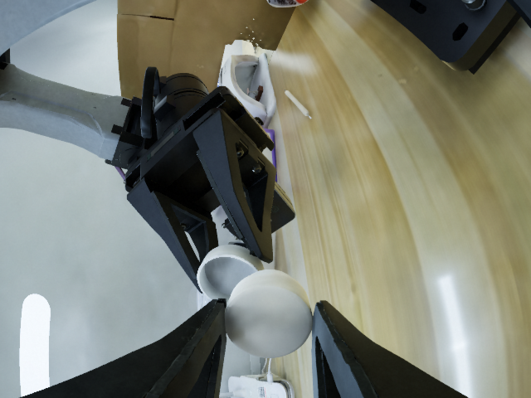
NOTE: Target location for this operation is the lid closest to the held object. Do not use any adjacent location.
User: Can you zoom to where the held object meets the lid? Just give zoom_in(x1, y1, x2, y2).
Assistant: zoom_in(120, 128, 390, 398)
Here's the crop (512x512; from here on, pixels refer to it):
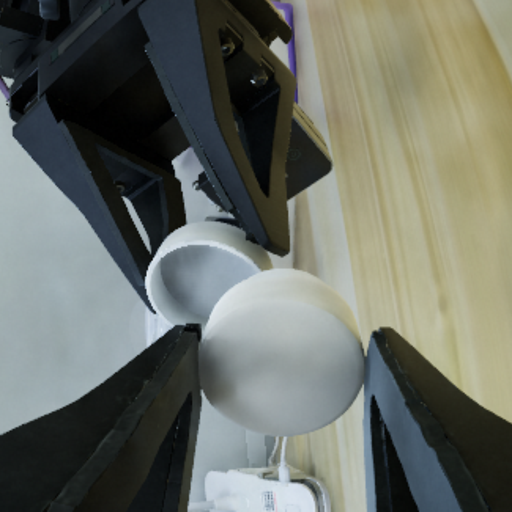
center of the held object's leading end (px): (283, 323)
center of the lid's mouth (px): (207, 295)
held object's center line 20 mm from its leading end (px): (280, 365)
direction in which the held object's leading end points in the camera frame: [0.05, -0.06, 1.00]
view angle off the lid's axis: 38.8°
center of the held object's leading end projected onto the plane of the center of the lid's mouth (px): (285, 303)

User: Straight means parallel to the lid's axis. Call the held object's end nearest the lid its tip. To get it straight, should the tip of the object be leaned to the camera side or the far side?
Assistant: Lean it 14.0° to the camera side.

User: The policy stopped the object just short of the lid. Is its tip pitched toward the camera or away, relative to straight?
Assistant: Its tip is pitched away from the camera.

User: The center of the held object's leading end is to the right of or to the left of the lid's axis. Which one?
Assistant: right

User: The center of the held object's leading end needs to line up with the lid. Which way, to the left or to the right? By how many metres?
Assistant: left, 0.0201 m
